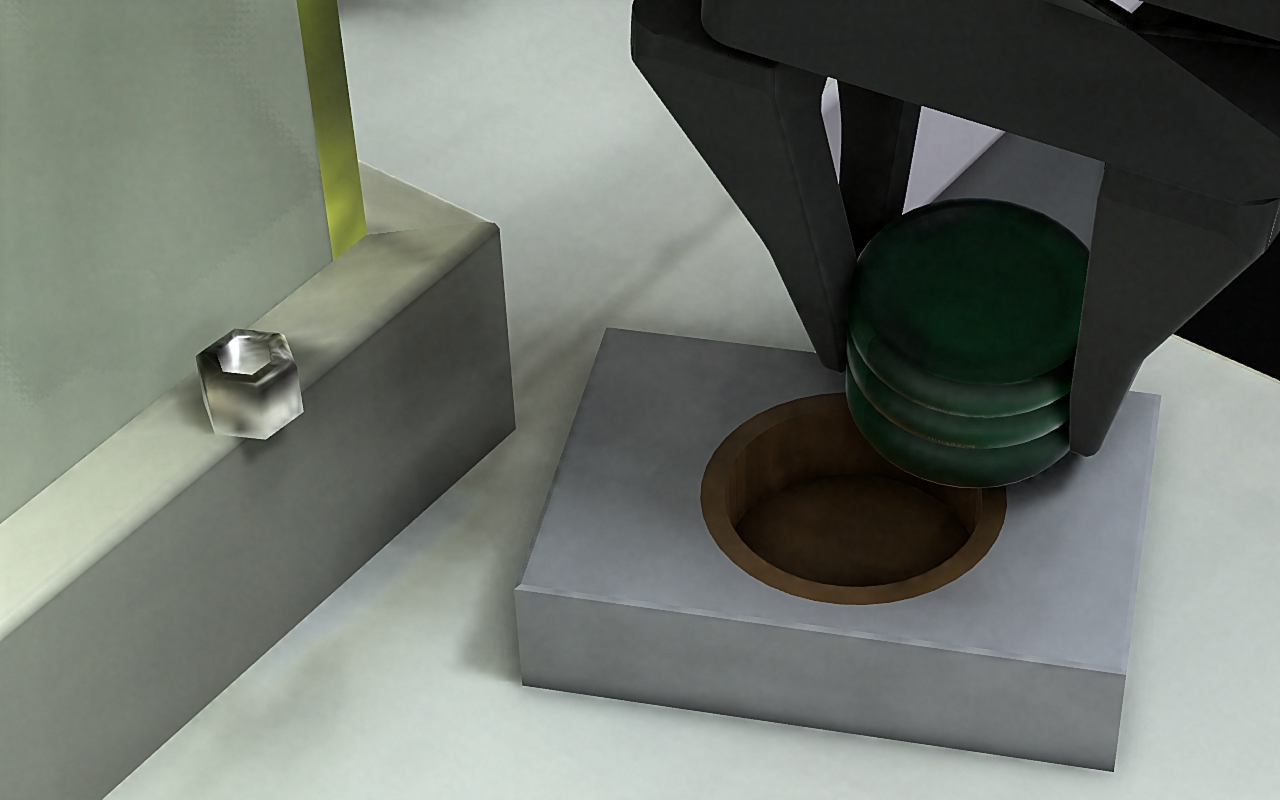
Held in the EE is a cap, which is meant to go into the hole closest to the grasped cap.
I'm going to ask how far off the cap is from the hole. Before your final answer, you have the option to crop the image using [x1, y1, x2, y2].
[570, 90, 1280, 800]
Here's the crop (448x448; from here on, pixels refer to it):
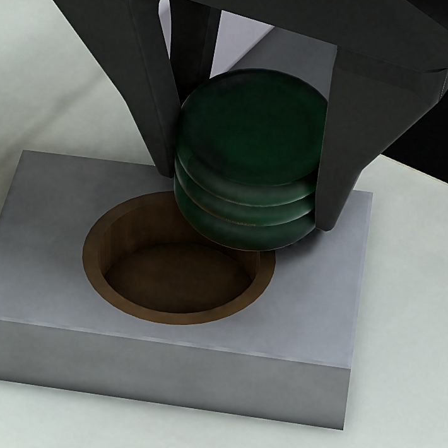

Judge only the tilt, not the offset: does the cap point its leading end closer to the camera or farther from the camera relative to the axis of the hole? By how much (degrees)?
Farther, 10°

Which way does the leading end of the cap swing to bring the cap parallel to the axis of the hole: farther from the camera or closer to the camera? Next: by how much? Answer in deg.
Closer, 10°

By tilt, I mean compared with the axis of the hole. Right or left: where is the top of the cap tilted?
right

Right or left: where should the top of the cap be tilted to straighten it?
left

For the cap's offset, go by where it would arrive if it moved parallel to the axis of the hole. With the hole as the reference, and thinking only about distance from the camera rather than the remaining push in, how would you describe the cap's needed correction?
Closer to the camera
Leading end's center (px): (250, 190)
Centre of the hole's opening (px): (178, 255)
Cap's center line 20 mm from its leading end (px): (257, 133)
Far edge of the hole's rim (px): (182, 200)
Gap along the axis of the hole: 7 mm
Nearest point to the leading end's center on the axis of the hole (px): (179, 232)
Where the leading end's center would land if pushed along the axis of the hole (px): (249, 213)
